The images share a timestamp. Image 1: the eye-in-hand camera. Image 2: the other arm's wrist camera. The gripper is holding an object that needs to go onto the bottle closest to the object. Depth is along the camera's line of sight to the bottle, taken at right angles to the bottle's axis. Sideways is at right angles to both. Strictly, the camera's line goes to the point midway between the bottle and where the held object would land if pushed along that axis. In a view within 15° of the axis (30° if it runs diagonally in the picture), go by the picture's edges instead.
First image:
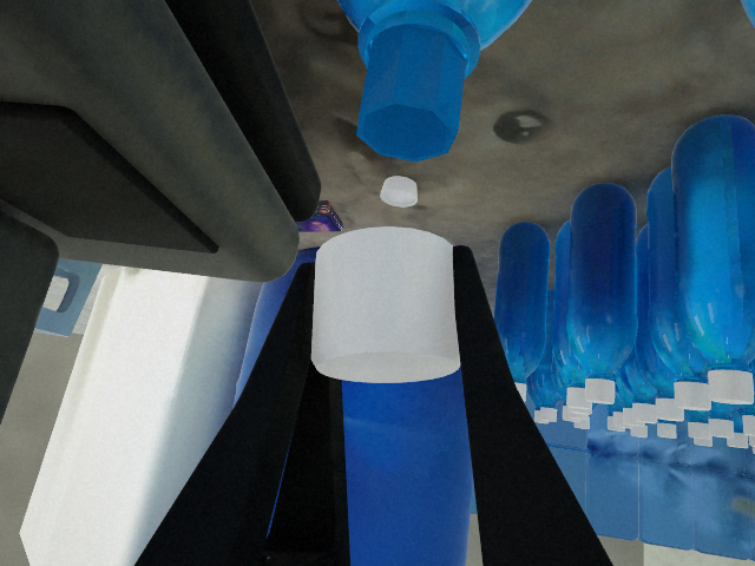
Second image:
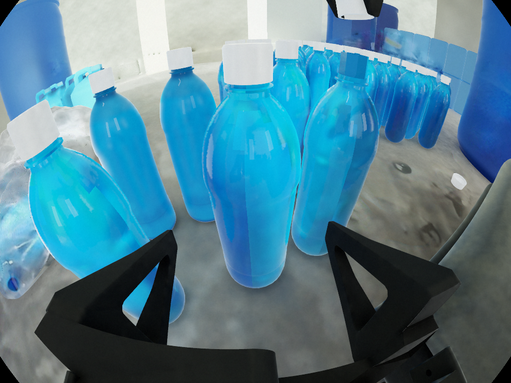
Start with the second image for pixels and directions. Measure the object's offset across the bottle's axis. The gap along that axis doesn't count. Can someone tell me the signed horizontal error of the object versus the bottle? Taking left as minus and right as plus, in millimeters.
-2 mm
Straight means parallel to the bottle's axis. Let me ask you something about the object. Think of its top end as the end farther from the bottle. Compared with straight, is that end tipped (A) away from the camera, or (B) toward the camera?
A
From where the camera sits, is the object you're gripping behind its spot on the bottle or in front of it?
In front
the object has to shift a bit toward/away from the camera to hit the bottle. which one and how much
away, 2 mm
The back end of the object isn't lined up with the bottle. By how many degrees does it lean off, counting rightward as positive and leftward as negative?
-10°
